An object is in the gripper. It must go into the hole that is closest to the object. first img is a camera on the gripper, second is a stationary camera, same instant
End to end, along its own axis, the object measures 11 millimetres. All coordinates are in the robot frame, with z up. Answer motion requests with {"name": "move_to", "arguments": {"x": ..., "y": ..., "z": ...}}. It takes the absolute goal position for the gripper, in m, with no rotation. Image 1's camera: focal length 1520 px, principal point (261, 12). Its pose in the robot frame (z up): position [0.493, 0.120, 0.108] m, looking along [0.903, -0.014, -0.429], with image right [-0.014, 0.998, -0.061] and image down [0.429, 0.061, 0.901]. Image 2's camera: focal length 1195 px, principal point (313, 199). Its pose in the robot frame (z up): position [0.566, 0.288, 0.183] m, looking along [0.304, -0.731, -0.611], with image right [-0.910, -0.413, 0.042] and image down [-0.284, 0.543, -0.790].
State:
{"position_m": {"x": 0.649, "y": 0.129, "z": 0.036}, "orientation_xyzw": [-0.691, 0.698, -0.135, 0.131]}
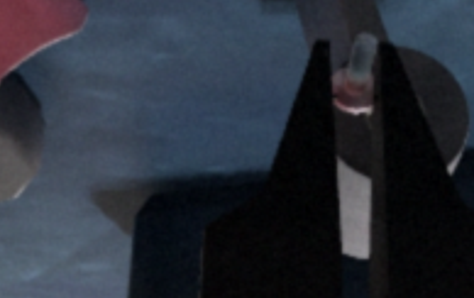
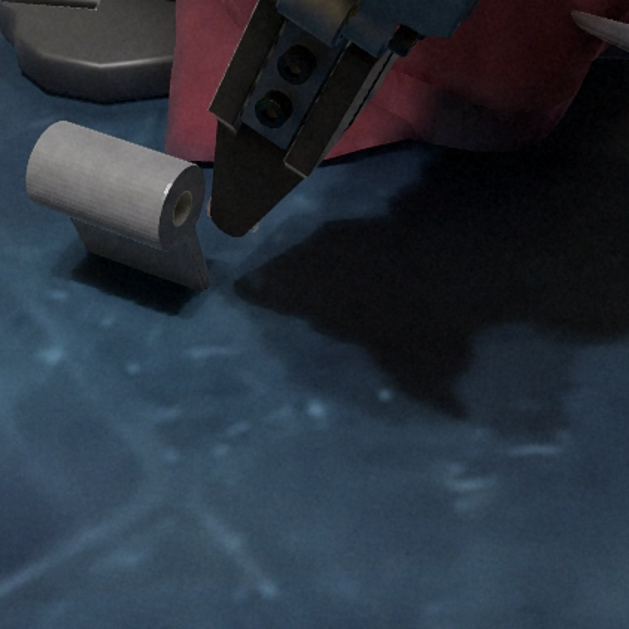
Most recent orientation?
[-0.691, 0.698, -0.135, 0.131]
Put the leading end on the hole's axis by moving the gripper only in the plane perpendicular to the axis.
{"name": "move_to", "arguments": {"x": 0.649, "y": 0.134, "z": 0.036}}
